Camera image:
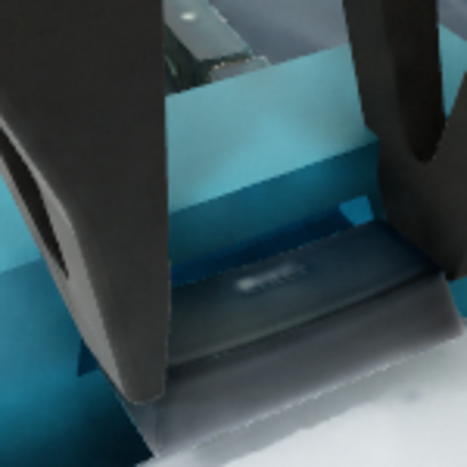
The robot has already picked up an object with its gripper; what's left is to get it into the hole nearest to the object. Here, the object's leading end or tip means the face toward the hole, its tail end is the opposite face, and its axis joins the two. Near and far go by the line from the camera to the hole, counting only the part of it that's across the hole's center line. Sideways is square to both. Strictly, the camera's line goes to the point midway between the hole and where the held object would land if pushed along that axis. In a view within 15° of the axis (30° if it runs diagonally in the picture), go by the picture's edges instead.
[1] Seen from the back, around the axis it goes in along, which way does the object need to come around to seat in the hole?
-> Counterclockwise

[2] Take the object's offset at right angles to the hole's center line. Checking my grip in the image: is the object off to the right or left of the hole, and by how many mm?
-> Right, 1.2 mm

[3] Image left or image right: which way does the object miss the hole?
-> Image right

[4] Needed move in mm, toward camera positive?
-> 0.9 mm

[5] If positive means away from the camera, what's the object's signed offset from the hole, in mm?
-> +0.9 mm

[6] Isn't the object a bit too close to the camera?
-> No
